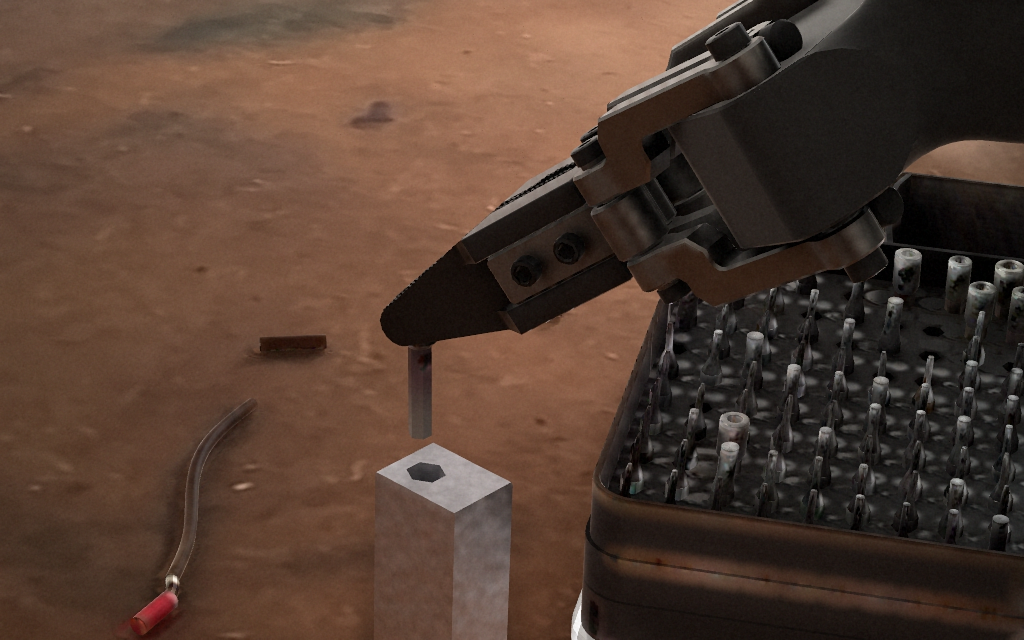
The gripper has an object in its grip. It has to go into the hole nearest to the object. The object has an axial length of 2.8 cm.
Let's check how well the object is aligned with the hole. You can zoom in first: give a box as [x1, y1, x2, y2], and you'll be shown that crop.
[300, 330, 530, 560]
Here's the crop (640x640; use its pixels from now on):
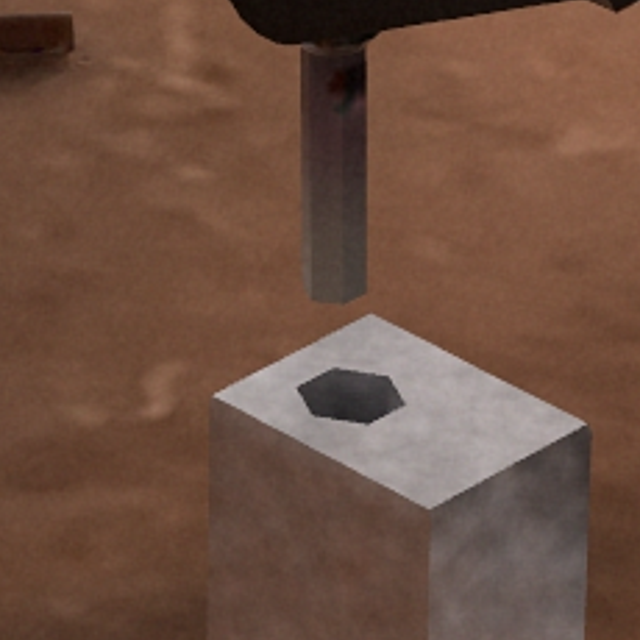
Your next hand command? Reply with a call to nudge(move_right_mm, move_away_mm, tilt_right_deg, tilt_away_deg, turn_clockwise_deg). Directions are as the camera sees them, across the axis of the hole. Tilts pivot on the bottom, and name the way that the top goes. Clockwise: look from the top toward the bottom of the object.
nudge(1.3, -1.6, 1, -2, 0)
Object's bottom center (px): x=334, y=289
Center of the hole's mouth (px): x=350, y=396
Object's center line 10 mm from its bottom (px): x=333, y=160
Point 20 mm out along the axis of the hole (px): x=355, y=144
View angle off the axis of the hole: 59 degrees
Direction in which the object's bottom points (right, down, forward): [-0.01, 0.90, 0.44]
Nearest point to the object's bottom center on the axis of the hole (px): x=352, y=301
